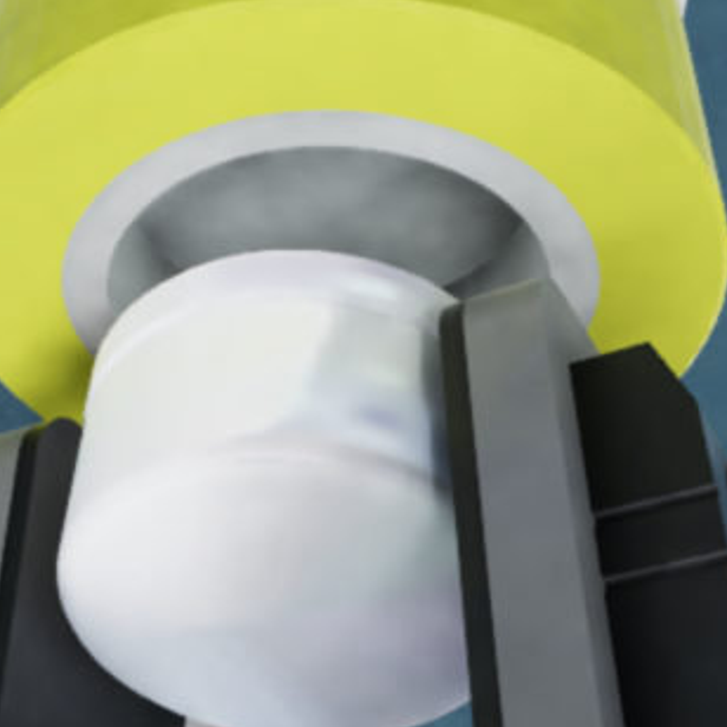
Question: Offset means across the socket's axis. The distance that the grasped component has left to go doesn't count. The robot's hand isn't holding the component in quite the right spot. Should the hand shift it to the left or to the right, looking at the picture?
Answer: It should shift it to the right.
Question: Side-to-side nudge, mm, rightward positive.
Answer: 1.6 mm
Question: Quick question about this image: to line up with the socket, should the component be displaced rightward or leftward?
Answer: It should be displaced rightward.
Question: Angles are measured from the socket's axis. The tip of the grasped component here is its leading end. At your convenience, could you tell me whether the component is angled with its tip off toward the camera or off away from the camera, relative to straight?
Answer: Away
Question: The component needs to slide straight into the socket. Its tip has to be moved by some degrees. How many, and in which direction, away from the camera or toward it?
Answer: 6 degrees, toward the camera.
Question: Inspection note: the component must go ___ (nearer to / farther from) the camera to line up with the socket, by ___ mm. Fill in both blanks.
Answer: Nearer to, 4.4 mm
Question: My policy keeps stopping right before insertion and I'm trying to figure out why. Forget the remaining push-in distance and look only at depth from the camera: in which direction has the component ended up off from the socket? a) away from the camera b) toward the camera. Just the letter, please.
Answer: a
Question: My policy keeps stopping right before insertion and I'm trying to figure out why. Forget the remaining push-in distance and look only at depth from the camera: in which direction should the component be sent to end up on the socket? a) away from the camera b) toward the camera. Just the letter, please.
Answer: b
